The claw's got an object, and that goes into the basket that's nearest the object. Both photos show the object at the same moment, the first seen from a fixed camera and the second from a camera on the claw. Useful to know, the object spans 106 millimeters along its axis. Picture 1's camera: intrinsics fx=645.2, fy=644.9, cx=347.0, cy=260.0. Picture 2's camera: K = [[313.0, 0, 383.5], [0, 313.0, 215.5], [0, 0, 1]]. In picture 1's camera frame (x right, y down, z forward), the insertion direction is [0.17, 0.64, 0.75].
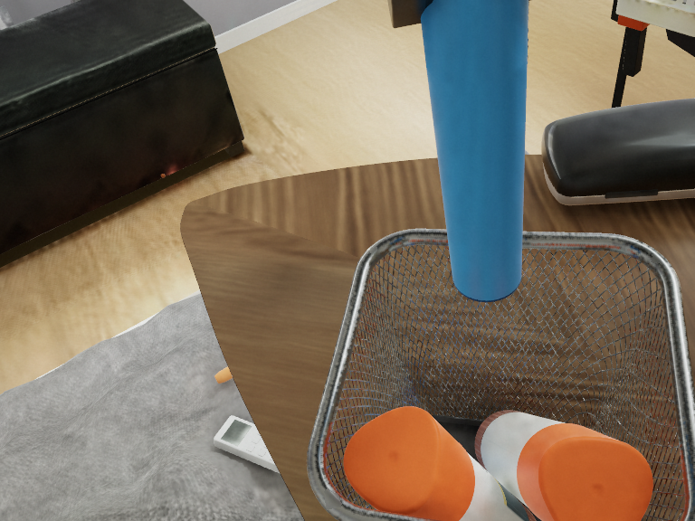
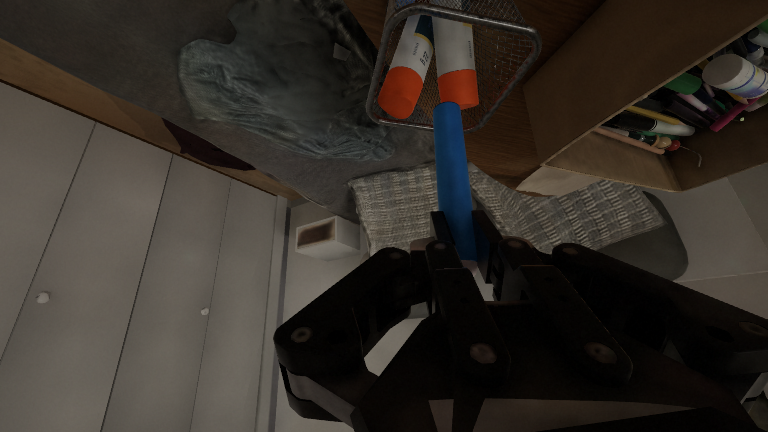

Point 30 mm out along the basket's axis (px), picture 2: [447, 122]
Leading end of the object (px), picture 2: [446, 111]
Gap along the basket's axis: 28.5 mm
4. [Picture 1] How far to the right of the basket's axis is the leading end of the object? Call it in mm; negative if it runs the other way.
-3.3
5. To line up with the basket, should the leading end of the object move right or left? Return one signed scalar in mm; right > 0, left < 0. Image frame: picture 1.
3.3
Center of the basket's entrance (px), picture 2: [443, 86]
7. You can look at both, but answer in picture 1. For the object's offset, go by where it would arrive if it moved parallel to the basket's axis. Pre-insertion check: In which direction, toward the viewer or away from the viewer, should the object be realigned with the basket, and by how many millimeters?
Toward the viewer, 8.1 mm
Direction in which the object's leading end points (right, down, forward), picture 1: [0.19, 0.65, 0.73]
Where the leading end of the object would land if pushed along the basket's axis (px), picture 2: [442, 76]
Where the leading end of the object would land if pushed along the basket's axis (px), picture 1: [487, 336]
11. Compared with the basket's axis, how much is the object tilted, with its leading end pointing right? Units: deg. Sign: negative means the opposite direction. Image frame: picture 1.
1
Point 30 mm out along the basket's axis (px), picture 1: [500, 297]
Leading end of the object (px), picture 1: [486, 275]
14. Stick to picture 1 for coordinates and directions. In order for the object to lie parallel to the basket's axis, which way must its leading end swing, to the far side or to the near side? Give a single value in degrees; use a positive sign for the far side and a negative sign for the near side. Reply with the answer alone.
1
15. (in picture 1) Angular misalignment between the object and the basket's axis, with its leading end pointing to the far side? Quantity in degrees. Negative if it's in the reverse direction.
-1
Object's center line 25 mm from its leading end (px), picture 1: [483, 204]
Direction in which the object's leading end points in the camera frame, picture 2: [0.00, -0.92, 0.39]
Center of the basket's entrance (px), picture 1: [499, 361]
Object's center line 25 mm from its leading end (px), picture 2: [449, 144]
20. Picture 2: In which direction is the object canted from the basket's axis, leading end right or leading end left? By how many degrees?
Right, 1°
